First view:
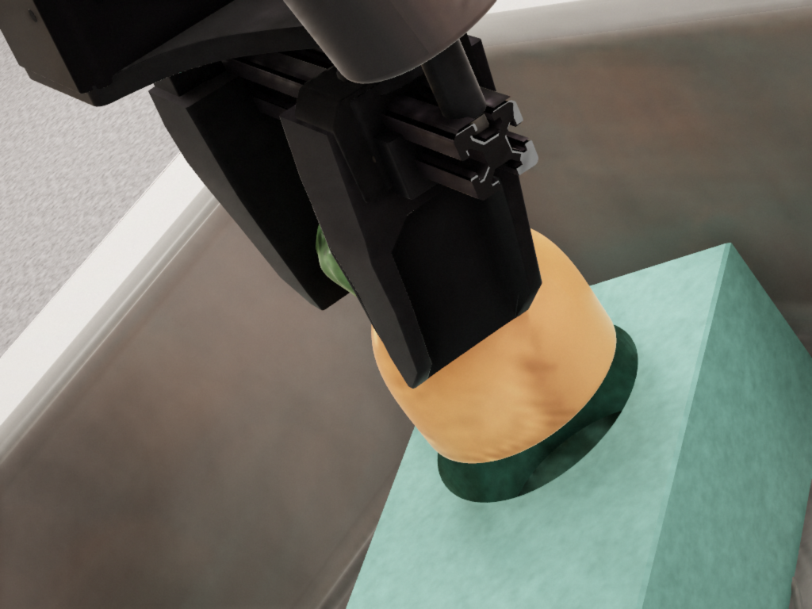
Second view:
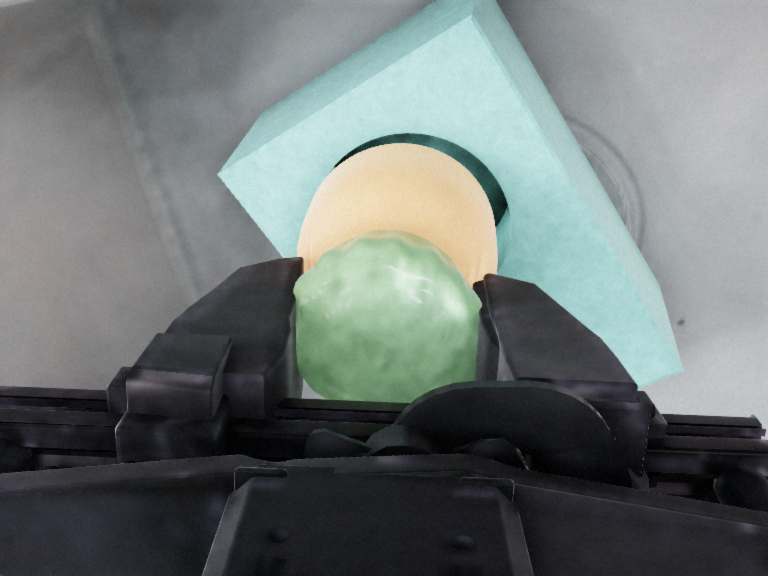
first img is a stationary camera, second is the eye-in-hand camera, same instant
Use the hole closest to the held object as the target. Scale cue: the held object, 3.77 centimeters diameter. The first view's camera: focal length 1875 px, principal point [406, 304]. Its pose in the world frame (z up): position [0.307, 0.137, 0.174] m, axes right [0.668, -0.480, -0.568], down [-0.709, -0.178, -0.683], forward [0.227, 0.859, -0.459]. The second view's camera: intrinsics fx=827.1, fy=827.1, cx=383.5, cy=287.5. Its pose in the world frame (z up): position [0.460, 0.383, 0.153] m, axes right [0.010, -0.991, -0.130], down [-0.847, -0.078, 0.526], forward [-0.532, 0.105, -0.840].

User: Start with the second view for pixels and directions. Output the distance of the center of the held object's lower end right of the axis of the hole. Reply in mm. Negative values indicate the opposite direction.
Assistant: -1.9
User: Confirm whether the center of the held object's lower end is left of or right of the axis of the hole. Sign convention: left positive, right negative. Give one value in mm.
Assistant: 1.9
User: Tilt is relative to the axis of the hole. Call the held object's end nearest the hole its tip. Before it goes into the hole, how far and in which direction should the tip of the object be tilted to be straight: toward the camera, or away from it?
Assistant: 3.4° toward the camera
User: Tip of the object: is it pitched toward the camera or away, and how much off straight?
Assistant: Away, 3.4°
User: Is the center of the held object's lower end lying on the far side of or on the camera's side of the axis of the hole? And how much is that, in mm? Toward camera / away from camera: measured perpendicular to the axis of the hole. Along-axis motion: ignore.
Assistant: 0.9 mm to the camera's side
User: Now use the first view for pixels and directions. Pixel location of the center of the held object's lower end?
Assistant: [519, 383]
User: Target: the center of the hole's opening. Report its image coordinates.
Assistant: [535, 409]
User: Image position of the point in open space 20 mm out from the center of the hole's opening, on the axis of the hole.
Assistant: [469, 329]
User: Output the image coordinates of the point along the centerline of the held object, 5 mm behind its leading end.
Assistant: [504, 362]
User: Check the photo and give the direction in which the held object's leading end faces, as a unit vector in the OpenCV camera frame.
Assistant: [0.51, 0.71, 0.48]
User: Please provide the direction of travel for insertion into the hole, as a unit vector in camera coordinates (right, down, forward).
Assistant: [0.57, 0.68, 0.46]
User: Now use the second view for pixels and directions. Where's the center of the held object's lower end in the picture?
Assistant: [401, 232]
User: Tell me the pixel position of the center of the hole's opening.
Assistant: [412, 227]
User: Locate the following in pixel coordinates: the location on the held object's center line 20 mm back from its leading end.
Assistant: [393, 280]
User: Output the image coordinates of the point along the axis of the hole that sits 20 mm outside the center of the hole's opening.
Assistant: [401, 277]
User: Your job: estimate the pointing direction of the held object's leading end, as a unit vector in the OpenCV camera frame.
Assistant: [0.09, -0.48, 0.87]
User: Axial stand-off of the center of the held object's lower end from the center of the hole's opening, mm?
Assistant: 4.8 mm
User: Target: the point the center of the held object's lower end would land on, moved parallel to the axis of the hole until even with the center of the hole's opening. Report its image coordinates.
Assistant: [404, 221]
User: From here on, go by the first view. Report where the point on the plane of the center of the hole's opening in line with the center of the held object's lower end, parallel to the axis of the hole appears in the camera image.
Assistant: [534, 402]
